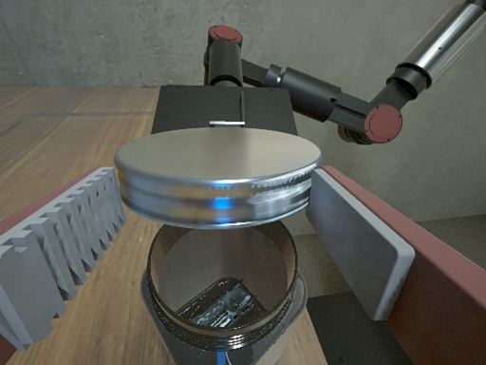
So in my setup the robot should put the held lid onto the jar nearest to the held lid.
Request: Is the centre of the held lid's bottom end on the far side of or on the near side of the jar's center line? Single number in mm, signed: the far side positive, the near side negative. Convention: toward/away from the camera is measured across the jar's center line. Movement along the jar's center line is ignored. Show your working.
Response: Lower end at [224, 177], jar at [224, 247]
Gap along the axis ≈ 37.3 mm
Pushed straight on, it lands at [223, 230]
Its miss has a component of 16.9 px to the far side
Scale that way ≈ 1.52 px/mm
Offset = 16.9 / 1.52 = 11.1 mm
Final answer: 11.1
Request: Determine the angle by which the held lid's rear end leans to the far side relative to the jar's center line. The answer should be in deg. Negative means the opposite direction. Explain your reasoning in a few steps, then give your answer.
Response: Lower end at [224, 177]
10 mm back along its center line: [223, 156]
If it were straight, that would be at [224, 158]
The difference has a component of 3.2 px to the far side
At about 1.24 px/mm, that's 3.2 / 1.24 = 2.6 mm
Its rear end leans asin(2.6 / 10) = 15° that way, so its lower end points to the near side
Final answer: 15
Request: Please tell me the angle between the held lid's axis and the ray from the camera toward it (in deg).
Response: 68°
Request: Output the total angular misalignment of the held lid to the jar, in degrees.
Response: 15°
